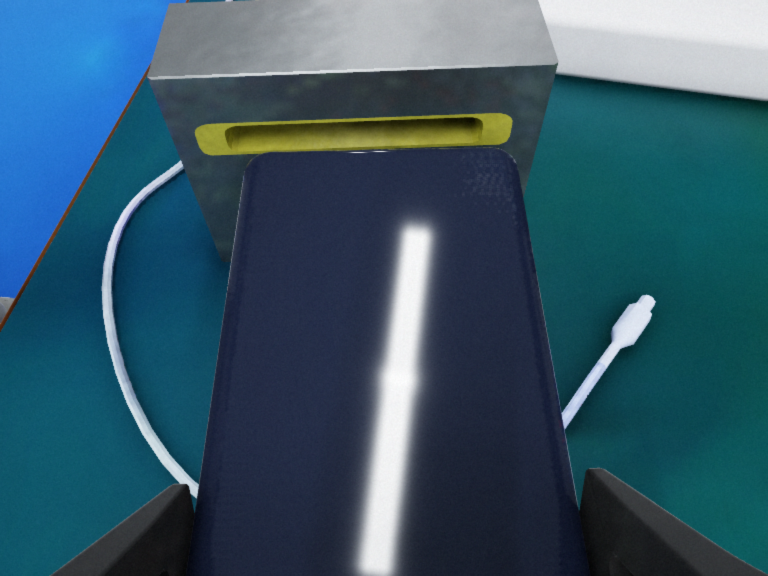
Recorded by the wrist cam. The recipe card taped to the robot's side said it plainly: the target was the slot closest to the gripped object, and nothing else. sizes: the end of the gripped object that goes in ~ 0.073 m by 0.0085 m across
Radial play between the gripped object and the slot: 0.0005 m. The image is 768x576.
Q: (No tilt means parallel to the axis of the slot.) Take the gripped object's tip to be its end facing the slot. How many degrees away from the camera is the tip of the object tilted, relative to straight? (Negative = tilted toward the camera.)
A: -3°

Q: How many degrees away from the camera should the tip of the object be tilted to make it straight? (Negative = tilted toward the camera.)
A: 3°

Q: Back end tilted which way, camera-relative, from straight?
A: Away from the camera.

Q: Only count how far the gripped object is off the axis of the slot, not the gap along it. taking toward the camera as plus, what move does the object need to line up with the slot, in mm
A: -2 mm

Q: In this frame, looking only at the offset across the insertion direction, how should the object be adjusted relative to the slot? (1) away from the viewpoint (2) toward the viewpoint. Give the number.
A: 1

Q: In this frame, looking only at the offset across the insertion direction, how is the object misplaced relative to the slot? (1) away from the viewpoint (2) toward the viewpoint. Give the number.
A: 2

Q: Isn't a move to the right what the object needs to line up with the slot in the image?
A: No

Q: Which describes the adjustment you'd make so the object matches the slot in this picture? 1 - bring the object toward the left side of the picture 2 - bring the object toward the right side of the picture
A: 1
